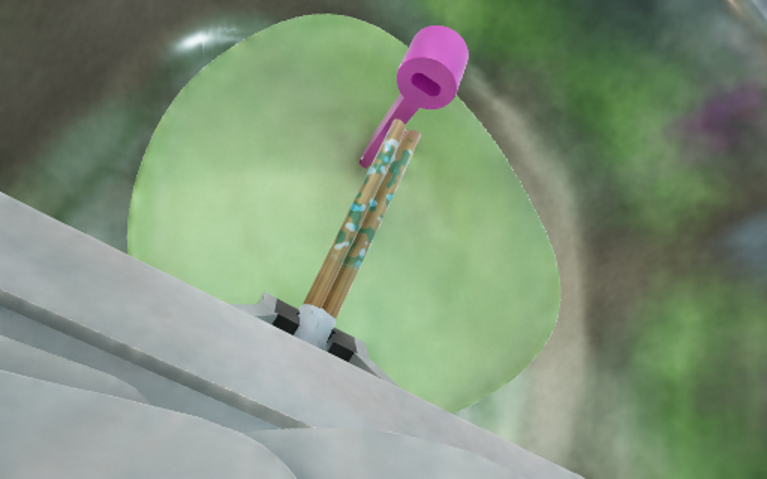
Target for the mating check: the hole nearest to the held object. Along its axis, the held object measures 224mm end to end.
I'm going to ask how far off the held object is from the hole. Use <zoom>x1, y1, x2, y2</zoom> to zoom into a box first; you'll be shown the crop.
<zoom>340, 50, 540, 250</zoom>
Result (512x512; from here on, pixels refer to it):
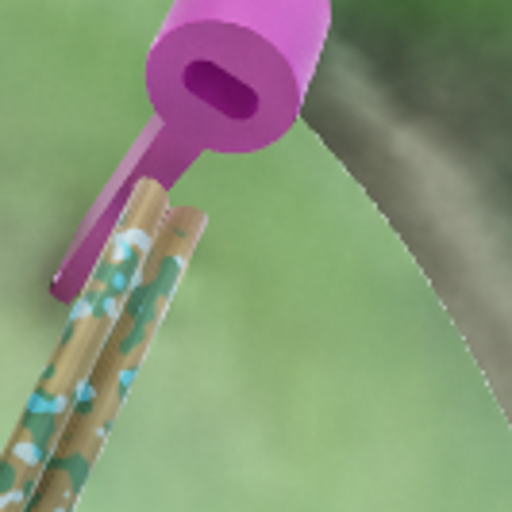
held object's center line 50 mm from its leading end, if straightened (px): (79, 423)
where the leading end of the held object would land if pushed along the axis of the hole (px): (208, 117)
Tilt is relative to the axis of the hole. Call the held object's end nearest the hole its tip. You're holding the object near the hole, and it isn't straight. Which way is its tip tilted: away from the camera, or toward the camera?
toward
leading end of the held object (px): (173, 199)
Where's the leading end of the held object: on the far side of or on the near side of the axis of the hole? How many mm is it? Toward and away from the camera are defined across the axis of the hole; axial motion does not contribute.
far side, 6.5 mm
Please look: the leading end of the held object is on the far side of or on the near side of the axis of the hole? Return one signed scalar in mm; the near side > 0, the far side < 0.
-6.5
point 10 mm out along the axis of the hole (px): (205, 126)
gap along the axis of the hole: 22.3 mm
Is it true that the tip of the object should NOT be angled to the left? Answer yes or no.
no
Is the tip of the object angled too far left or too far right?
Too far right
